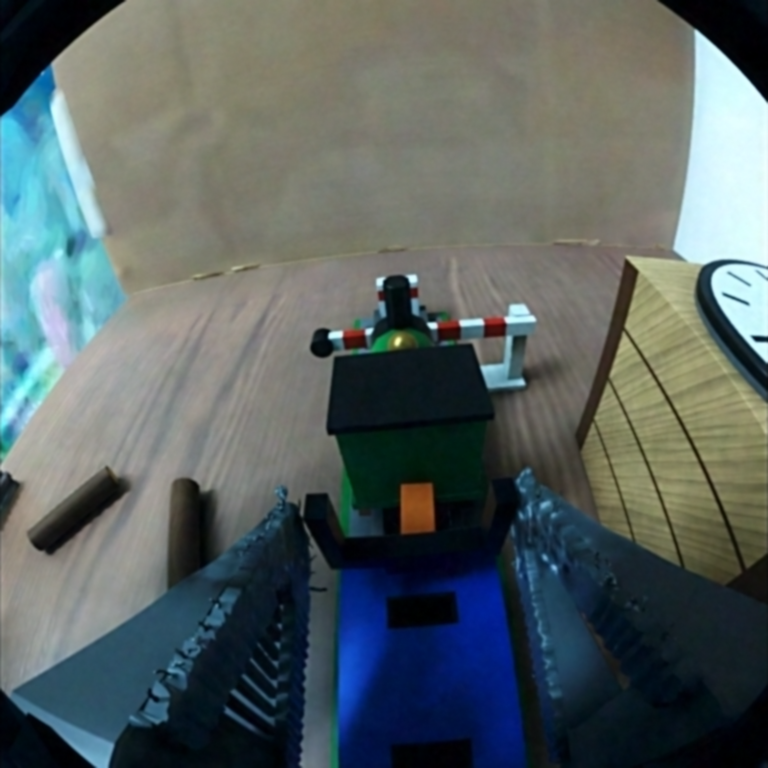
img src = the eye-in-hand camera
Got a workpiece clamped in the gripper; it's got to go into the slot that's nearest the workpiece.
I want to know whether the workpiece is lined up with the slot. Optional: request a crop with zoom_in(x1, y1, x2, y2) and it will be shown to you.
zoom_in(330, 470, 500, 640)
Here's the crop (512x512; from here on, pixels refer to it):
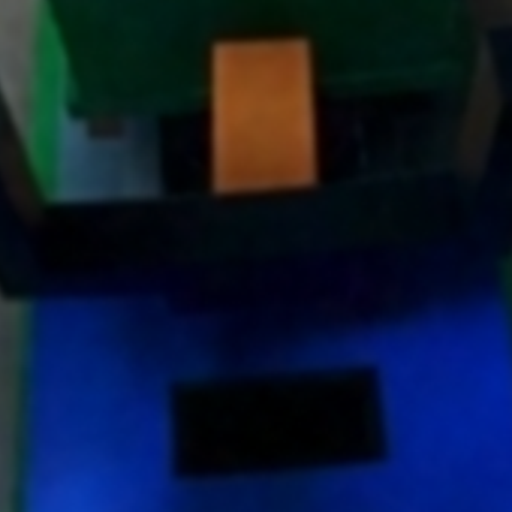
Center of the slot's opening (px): [277, 423]
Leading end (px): [258, 285]
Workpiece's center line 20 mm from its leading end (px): [251, 210]
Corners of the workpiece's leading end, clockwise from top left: [171, 263], [340, 249], [347, 307], [172, 321]
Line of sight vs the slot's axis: 15°
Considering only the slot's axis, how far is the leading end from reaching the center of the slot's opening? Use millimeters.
Unclear when looking along the axis: about 2 to 16 mm. A side view would settle it.
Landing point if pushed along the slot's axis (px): [260, 306]
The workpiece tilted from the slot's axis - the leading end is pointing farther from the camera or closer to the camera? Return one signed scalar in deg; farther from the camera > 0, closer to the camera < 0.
-1
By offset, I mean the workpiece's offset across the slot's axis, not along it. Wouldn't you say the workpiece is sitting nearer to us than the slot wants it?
No
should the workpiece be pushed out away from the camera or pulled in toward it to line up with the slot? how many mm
pulled in toward the camera, 14.8 mm
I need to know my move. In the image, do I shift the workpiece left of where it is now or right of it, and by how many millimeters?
Right of it, 0.6 mm
